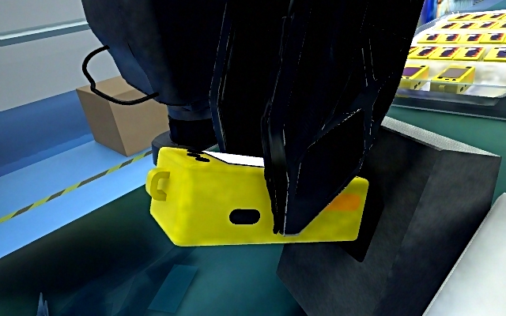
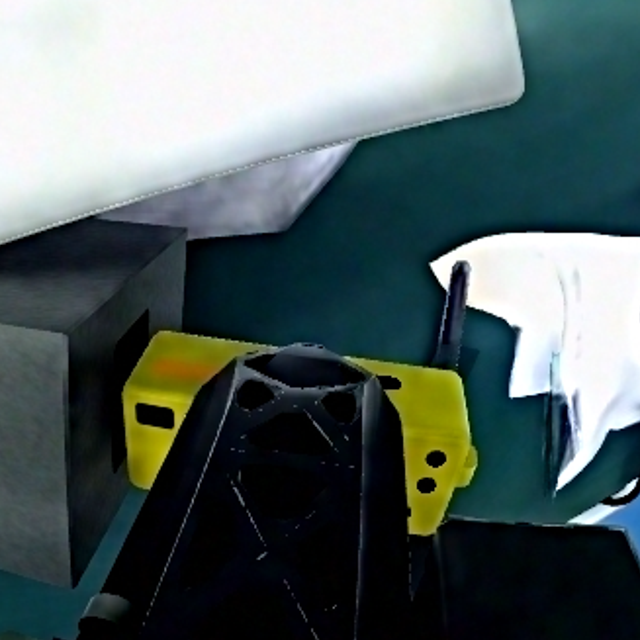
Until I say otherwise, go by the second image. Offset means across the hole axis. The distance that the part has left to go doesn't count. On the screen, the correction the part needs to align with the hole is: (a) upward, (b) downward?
(a) upward
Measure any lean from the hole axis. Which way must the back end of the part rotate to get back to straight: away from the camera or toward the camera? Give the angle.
Away from the camera, 2°
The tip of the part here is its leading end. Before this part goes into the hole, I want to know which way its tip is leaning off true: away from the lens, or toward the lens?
Away from the lens
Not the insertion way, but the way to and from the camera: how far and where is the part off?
3.1 mm too close to the camera
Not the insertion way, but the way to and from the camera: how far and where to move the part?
3.1 mm farther from the camera
